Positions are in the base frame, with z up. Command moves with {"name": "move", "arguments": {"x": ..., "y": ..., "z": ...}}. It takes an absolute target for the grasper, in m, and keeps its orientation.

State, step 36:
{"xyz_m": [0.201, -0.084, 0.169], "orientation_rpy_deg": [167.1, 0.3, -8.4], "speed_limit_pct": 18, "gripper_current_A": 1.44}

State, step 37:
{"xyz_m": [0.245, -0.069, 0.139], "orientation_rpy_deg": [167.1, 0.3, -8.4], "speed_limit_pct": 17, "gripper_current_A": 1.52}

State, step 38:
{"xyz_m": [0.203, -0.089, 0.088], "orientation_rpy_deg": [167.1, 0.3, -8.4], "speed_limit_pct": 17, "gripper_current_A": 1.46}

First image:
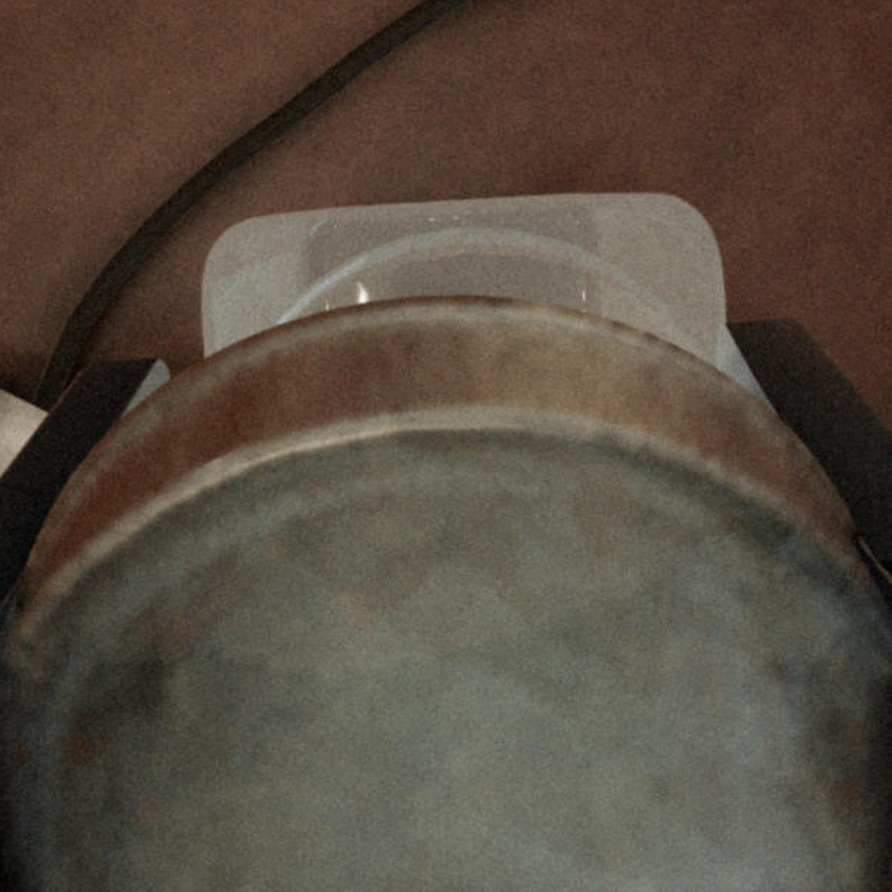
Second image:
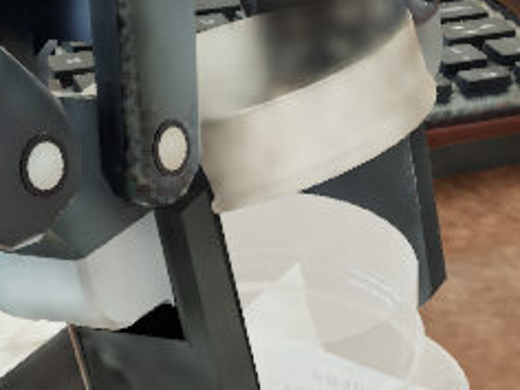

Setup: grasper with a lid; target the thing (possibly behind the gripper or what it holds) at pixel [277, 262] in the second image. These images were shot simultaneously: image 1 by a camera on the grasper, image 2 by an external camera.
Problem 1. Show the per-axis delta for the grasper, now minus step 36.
[0.002, -0.005, -0.081]
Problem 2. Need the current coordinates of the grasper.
[0.203, -0.089, 0.088]
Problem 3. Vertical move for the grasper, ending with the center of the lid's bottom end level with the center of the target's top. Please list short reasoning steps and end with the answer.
Now at [0.203, -0.089, 0.088]
Move by [0.000, 0.000, -0.015]
x: 0.203 + 0.000 = 0.203
y: -0.089 + 0.000 = -0.089
z: 0.088 - 0.015 = 0.073
Answer: {"name": "move", "arguments": {"x": 0.203, "y": -0.089, "z": 0.073}}
